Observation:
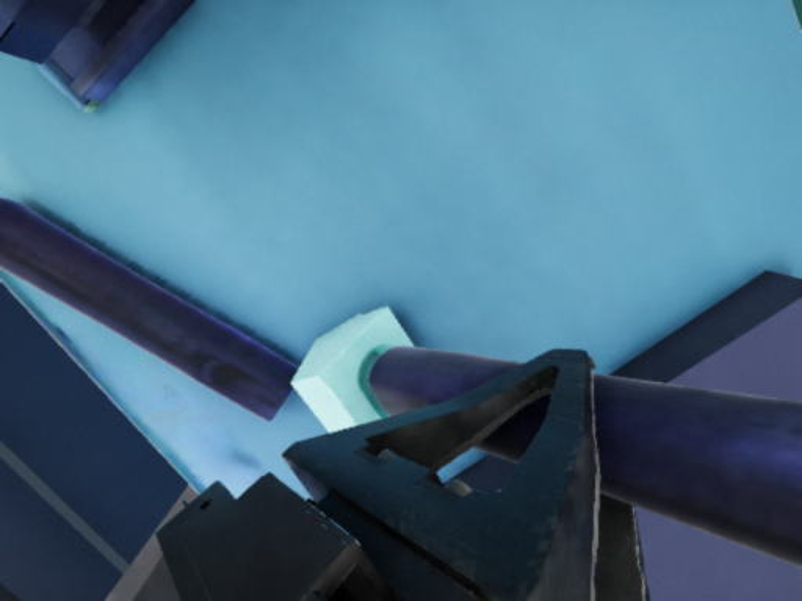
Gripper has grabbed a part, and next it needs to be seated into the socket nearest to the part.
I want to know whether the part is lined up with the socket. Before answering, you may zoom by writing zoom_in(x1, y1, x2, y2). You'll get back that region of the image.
zoom_in(300, 140, 680, 520)
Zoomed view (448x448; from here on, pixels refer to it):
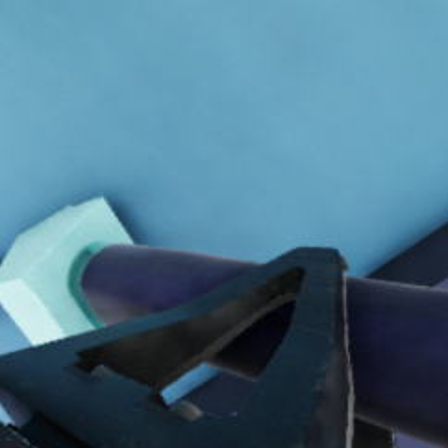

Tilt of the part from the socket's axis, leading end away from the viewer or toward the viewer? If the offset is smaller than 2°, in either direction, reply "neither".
away

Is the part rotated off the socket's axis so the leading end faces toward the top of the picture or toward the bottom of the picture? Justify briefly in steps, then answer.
Leading end at [113, 284]
50 mm back along its center line: [205, 307]
If it were straight, that would be at [215, 264]
The difference has a component of 39.4 px toward the bottom of the picture
At about 3.14 px/mm, that's 39.4 / 3.14 = 12.5 mm
Its tail end leans asin(12.5 / 50) = 14° that way, so its leading end points toward the top of the picture
=> up

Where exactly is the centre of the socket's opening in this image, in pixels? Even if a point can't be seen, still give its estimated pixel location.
[104, 286]

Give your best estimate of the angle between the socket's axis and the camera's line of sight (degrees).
43°

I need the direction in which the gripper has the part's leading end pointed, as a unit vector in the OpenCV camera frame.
[-0.59, 0.01, 0.81]

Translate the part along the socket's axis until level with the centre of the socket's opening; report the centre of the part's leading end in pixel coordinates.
[104, 286]

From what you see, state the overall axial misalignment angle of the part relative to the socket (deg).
17°
